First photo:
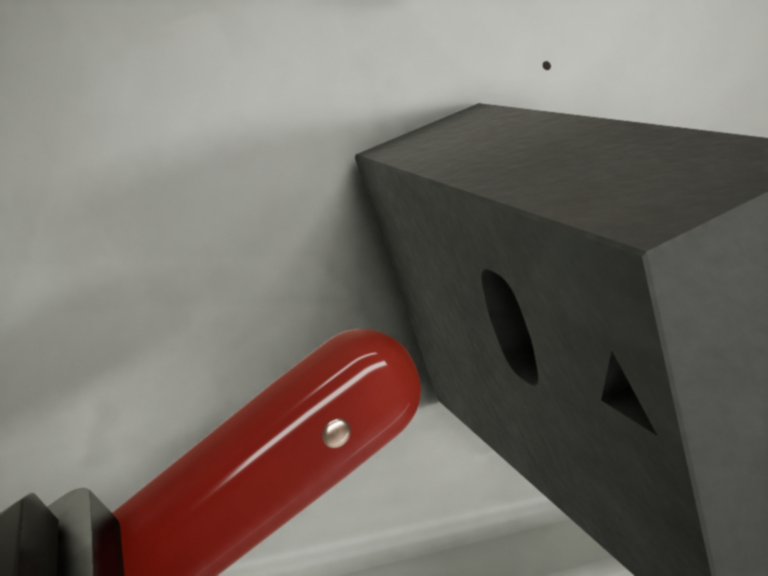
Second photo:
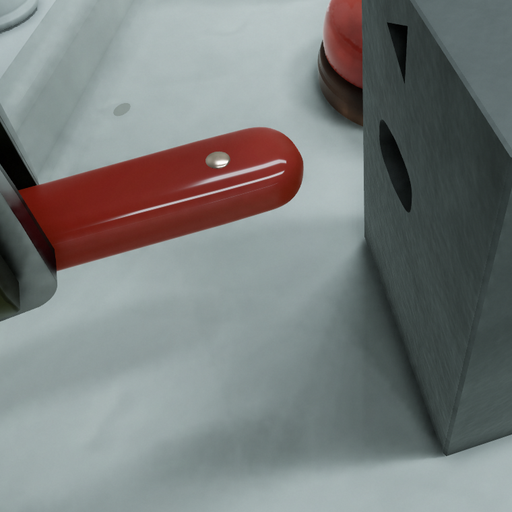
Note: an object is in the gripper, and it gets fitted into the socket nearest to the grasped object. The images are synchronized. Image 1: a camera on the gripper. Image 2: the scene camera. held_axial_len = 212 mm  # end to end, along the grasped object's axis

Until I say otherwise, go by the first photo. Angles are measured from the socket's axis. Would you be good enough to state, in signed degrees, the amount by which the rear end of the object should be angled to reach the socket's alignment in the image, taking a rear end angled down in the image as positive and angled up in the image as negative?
-12°

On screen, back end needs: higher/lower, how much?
Higher, 12°

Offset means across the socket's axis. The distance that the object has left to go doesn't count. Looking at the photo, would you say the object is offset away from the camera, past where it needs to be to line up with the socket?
No

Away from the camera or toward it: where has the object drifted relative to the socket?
Toward it

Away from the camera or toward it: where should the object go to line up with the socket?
Away from it

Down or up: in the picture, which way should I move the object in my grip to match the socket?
down

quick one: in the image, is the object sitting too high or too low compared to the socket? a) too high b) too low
a
